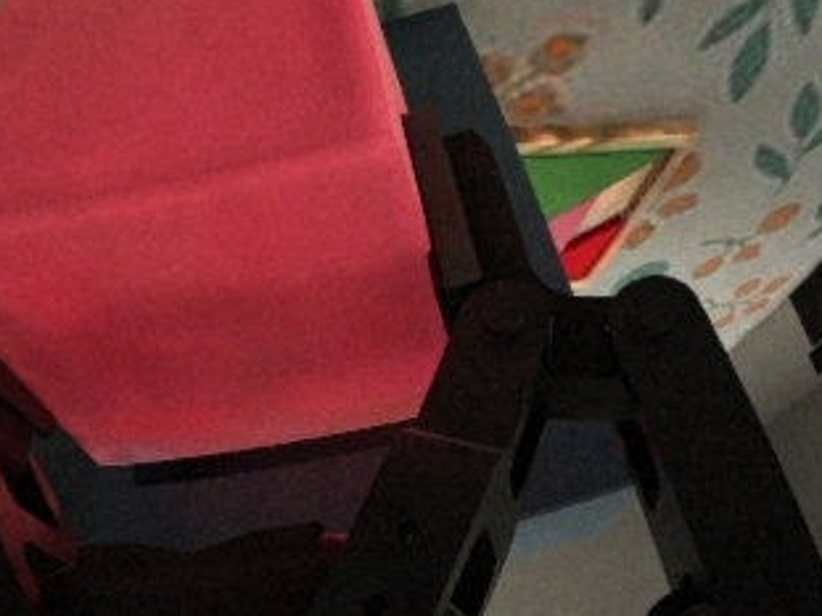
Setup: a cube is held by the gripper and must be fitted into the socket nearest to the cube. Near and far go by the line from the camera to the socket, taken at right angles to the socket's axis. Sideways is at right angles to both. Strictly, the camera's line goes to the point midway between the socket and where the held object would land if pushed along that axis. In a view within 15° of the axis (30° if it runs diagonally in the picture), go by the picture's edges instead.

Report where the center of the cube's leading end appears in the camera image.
(276, 297)
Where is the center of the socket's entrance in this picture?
(273, 328)
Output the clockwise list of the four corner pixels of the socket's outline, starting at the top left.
(130, 240), (391, 178), (455, 428), (134, 487)
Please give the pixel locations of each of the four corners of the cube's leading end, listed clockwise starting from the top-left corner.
(130, 213), (417, 144), (483, 403), (100, 469)
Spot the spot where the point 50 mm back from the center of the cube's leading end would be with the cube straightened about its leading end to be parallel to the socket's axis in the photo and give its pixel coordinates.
(205, 156)
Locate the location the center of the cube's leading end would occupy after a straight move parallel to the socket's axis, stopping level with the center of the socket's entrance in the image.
(306, 354)
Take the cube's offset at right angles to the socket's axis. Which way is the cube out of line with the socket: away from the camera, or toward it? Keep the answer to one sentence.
It is out of line toward the camera.
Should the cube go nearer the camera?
No
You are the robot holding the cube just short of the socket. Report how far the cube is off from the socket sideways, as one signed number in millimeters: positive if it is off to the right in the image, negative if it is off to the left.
+4 mm
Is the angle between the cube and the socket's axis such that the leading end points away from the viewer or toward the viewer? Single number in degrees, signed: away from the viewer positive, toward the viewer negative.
-9
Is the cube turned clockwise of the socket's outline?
Yes.
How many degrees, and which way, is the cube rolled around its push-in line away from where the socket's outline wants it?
2° clockwise.
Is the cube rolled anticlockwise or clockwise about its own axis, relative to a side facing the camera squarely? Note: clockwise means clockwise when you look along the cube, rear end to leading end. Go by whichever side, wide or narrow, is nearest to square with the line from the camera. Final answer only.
clockwise
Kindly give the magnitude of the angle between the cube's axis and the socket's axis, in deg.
10°
